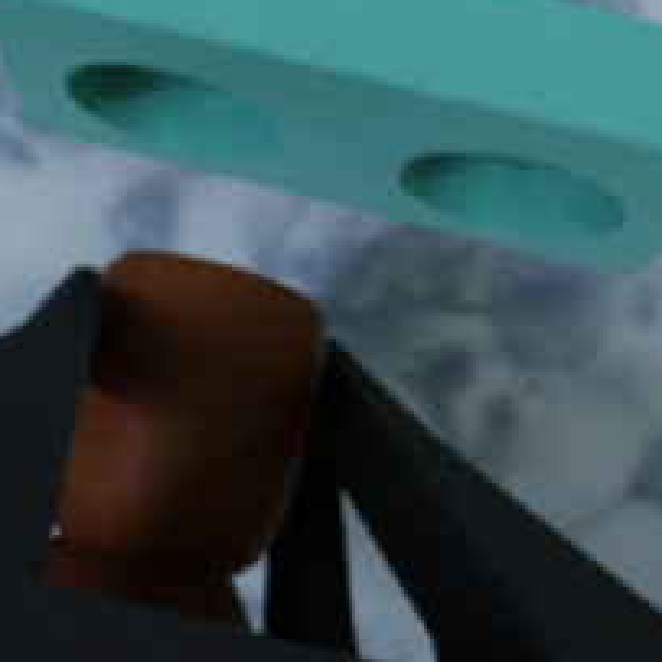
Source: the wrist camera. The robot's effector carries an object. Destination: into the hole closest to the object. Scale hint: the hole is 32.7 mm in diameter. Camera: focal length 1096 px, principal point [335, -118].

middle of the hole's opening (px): [173, 114]
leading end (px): [219, 286]
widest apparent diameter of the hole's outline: 226 px
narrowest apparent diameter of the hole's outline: 73 px
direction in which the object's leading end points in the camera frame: [0.22, -0.82, 0.53]
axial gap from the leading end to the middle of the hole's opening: 21.2 mm
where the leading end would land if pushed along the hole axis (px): [260, 138]
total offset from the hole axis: 13.1 mm
